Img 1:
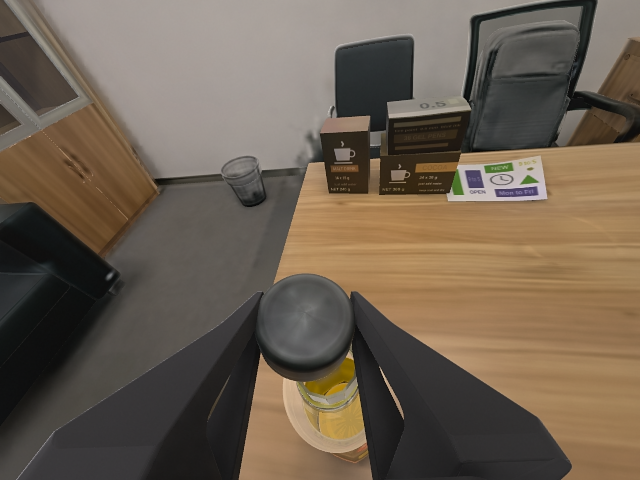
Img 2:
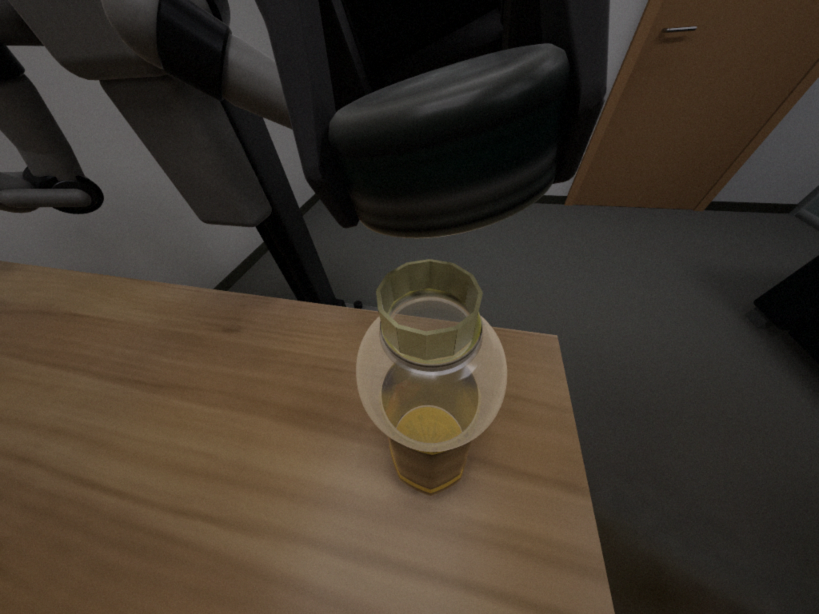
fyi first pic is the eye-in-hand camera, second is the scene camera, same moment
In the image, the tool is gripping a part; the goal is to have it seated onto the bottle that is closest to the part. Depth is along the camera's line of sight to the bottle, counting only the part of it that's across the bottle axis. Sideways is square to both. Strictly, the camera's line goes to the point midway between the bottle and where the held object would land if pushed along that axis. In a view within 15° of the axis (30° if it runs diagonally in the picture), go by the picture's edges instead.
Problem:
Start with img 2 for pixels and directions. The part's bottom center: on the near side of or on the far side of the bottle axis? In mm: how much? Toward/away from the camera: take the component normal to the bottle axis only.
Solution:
2.6 mm to the near side
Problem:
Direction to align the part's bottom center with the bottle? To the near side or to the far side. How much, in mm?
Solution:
2.6 mm to the far side
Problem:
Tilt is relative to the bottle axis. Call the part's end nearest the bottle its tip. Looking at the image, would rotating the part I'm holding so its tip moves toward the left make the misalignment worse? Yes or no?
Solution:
No
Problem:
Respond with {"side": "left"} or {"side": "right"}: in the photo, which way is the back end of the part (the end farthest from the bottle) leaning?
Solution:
{"side": "left"}
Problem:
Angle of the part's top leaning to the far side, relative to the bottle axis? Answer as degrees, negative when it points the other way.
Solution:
1
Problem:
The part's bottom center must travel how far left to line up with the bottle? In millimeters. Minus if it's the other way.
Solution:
4.4
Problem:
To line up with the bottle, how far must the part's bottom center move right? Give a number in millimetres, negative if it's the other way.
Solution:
-4.4
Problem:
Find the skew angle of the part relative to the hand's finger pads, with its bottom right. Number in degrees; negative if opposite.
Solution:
-1
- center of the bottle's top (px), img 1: [325, 360]
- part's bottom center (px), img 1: [305, 330]
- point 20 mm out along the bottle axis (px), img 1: [320, 347]
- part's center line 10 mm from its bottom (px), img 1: [305, 321]
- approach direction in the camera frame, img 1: [0.15, 0.67, 0.73]
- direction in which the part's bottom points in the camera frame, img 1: [-0.03, 0.67, 0.74]
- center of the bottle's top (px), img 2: [428, 291]
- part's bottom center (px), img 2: [447, 186]
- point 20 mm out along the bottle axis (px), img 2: [428, 240]
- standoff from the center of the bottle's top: 35.4 mm
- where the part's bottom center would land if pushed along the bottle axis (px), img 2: [441, 297]
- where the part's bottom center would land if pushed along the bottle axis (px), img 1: [317, 356]
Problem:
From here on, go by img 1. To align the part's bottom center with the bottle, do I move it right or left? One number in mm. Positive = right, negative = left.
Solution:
2.9
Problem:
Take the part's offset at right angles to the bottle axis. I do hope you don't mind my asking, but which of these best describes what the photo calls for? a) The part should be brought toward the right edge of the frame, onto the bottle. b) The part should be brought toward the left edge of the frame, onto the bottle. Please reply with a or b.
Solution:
a
